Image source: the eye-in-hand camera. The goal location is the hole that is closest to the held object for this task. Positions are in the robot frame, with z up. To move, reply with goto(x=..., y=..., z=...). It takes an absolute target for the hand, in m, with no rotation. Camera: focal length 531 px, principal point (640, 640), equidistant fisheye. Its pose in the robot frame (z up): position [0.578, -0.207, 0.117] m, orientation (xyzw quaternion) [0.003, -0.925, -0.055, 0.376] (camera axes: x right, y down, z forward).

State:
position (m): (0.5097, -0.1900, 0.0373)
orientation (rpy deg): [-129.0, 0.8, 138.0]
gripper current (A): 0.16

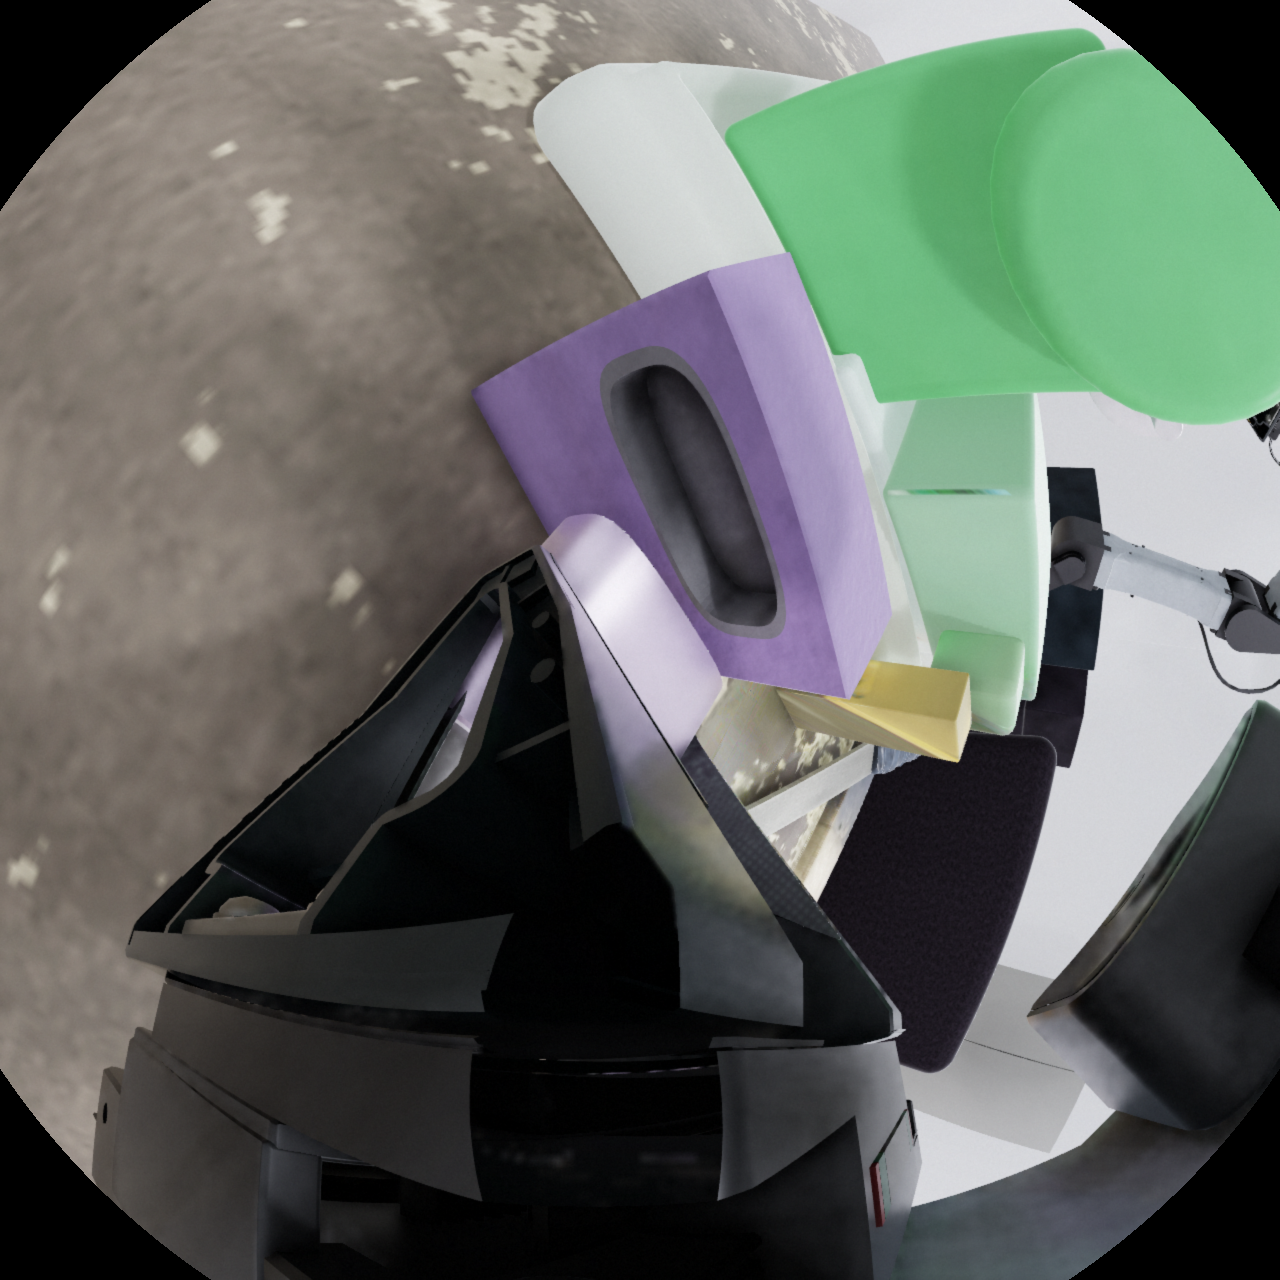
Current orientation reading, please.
[-129.0, 0.8, 138.0]
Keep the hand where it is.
goto(x=0.5097, y=-0.1900, z=0.0373)
